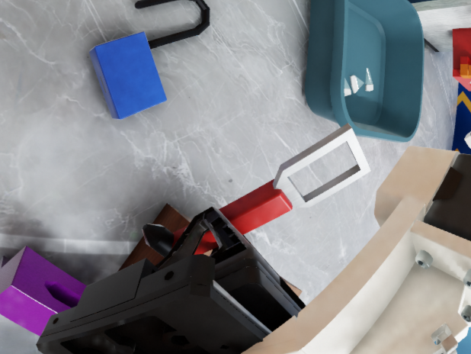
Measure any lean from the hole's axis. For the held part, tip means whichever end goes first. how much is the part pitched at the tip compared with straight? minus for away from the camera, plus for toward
-7°
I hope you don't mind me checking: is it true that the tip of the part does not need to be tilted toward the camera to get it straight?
No
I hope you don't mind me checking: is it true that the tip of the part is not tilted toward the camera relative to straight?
Yes
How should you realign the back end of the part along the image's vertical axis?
Tilt it up
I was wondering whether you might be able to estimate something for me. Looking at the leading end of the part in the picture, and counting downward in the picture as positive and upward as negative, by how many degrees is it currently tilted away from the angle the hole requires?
-8°
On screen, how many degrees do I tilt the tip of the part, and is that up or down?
8°, down
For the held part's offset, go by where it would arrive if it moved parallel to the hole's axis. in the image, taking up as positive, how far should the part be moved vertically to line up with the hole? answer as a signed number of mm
+6.6 mm
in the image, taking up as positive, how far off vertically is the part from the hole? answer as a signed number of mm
-6.6 mm
